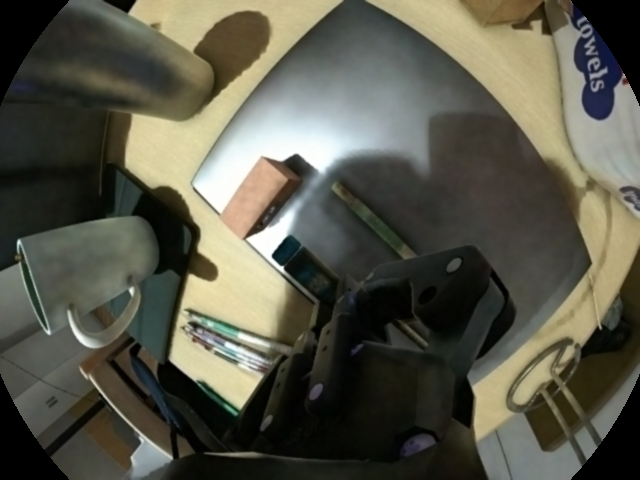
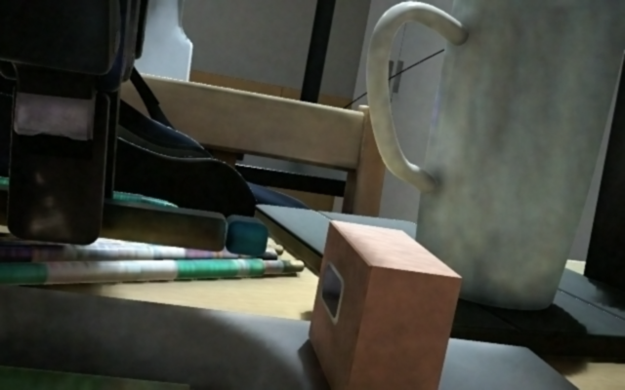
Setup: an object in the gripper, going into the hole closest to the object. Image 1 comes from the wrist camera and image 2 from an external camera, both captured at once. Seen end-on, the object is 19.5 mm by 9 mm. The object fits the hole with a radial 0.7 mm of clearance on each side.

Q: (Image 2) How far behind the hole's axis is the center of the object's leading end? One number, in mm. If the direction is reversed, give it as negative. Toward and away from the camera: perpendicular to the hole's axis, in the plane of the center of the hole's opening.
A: 2
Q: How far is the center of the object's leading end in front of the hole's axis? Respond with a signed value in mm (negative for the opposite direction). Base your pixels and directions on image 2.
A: -2
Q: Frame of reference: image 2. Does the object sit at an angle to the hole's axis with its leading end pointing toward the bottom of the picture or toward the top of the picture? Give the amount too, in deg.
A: up, 1 deg
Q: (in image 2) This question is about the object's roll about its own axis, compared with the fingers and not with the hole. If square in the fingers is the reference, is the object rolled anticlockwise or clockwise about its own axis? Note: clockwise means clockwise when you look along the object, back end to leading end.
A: anticlockwise
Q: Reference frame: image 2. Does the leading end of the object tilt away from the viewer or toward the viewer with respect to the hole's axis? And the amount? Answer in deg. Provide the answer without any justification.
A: toward, 1 deg
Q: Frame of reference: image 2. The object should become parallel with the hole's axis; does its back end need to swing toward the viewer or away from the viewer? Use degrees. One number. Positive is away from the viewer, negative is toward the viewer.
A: -1
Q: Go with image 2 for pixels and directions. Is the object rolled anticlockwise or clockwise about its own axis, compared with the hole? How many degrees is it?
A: anticlockwise, 6 deg
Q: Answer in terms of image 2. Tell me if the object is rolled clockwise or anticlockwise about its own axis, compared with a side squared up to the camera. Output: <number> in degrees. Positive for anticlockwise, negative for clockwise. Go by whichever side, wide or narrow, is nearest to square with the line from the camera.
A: -7
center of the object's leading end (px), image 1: [279, 244]
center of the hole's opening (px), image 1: [267, 216]
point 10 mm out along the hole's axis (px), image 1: [277, 226]
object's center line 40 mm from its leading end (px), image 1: [326, 286]
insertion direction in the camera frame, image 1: [-0.74, -0.67, -0.01]
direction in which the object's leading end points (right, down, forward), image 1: [-0.74, -0.67, -0.03]
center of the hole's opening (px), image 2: [331, 290]
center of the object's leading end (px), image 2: [264, 237]
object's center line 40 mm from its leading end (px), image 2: [116, 218]
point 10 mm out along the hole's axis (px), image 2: [296, 285]
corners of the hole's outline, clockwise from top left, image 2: [327, 262], [342, 283], [335, 320], [321, 295]
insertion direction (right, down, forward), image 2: [0.97, 0.15, 0.19]
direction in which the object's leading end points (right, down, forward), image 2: [0.97, 0.14, 0.18]
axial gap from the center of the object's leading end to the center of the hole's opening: 20 mm
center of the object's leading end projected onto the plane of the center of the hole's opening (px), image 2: [335, 247]
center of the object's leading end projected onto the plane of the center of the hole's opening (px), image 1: [256, 223]
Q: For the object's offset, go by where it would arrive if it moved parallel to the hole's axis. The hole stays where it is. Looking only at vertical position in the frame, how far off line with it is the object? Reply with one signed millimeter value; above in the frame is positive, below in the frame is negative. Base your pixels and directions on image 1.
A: -8 mm
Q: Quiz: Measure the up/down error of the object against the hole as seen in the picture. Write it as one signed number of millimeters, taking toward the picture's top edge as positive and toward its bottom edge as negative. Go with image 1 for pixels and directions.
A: -8 mm
